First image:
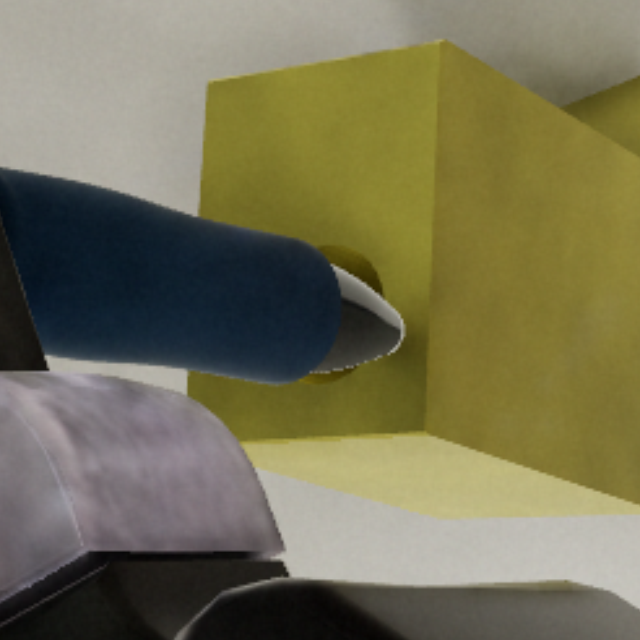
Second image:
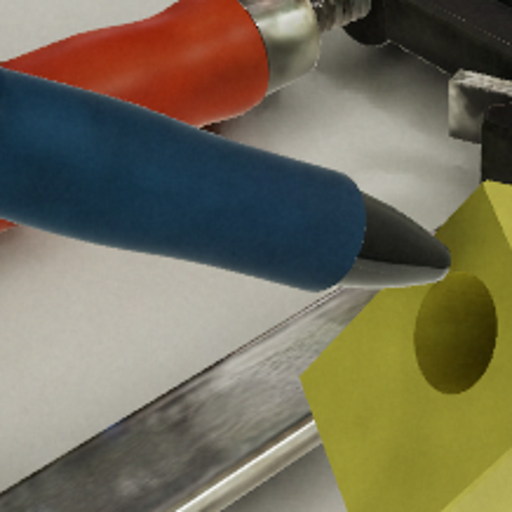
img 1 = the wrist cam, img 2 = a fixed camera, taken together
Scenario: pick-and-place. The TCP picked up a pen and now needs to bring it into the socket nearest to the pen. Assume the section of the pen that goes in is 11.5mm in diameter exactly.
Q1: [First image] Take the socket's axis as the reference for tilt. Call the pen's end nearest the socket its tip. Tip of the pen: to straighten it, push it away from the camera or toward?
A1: Toward
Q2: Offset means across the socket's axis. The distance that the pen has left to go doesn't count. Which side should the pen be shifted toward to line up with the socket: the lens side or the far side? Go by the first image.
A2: the far side
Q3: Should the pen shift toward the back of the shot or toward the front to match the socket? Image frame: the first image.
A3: Toward the back
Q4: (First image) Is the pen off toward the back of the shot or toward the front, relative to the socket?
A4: Toward the front
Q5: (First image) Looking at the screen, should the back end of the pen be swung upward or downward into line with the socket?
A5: upward
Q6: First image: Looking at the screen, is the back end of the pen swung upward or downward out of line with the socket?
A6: downward
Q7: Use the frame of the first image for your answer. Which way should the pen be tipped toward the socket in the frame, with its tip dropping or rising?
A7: dropping
